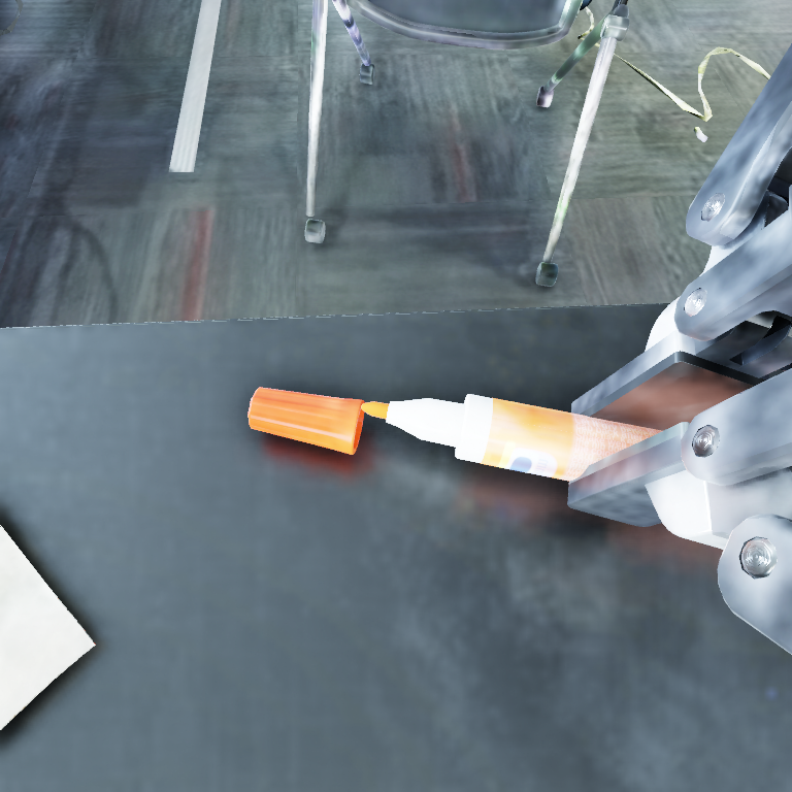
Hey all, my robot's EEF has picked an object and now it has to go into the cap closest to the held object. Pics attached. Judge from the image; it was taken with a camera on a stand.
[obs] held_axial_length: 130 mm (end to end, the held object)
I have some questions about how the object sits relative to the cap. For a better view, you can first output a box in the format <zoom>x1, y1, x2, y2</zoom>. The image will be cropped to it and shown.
<zoom>310, 340, 480, 510</zoom>
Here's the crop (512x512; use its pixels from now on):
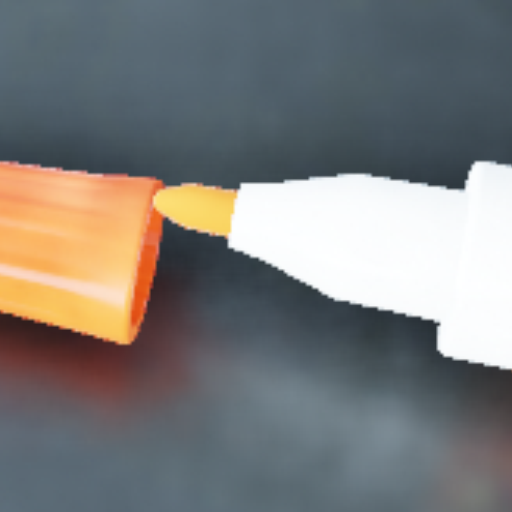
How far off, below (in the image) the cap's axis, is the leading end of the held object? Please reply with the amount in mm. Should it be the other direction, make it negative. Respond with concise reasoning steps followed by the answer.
Leading end at (151, 198), cap at (146, 262)
Gap along the axis ≈ 0.1 mm
Pushed straight in, it lands at (150, 198)
Its miss has a component of 63.9 px toward the top of the picture
Scale that way ≈ 11.98 px/mm
Offset = 63.9 / 11.98 = 5.3 mm
=> -5.3
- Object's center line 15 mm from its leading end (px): (333, 233)
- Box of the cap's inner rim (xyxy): [131, 198, 161, 327]
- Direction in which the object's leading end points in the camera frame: [-0.98, -0.19, 0.07]
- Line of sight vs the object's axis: 82°
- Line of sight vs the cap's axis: 83°
